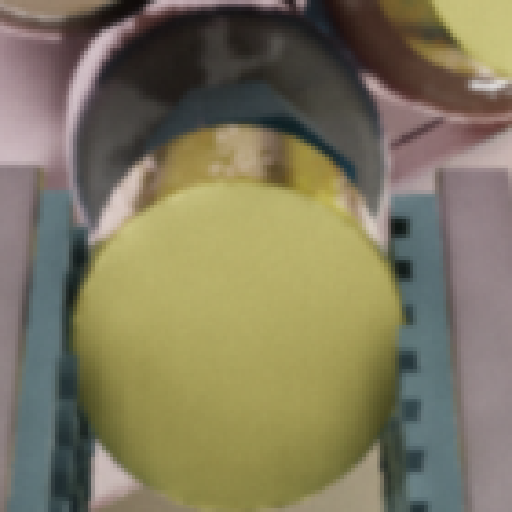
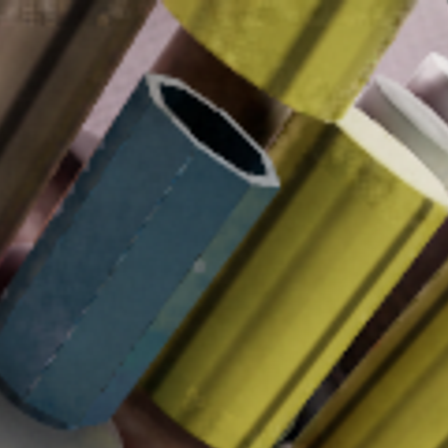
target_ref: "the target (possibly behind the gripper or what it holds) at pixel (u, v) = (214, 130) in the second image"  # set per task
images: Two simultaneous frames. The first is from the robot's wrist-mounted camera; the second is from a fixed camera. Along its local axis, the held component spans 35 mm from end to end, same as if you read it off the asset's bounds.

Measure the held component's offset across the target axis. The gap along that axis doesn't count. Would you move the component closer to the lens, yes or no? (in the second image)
No

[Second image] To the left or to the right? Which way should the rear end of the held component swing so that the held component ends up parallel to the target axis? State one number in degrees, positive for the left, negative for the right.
-3
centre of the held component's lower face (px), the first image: (236, 268)
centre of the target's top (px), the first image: (259, 219)
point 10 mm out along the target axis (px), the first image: (269, 237)
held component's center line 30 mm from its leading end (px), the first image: (238, 334)
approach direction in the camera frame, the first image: [-0.11, -0.05, 0.99]
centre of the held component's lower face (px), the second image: (247, 49)
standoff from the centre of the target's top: 8.2 mm
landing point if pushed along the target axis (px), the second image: (195, 125)
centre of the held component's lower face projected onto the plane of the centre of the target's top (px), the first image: (229, 252)
